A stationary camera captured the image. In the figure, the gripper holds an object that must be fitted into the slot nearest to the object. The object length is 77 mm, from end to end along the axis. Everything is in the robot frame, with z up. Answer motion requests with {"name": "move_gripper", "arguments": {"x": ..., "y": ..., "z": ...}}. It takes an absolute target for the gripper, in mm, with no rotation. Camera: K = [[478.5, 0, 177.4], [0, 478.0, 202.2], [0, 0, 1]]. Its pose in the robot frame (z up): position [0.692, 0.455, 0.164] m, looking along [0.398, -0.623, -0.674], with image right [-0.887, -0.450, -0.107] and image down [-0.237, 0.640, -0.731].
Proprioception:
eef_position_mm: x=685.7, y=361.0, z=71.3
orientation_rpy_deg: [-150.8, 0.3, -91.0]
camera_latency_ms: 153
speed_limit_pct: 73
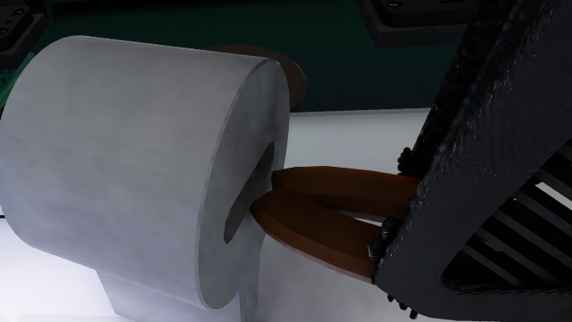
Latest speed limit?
73%
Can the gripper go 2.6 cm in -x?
{"name": "move_gripper", "arguments": {"x": 659.7, "y": 361.0, "z": 71.3}}
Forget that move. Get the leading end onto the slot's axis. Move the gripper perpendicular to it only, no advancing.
{"name": "move_gripper", "arguments": {"x": 685.7, "y": 367.1, "z": 78.1}}
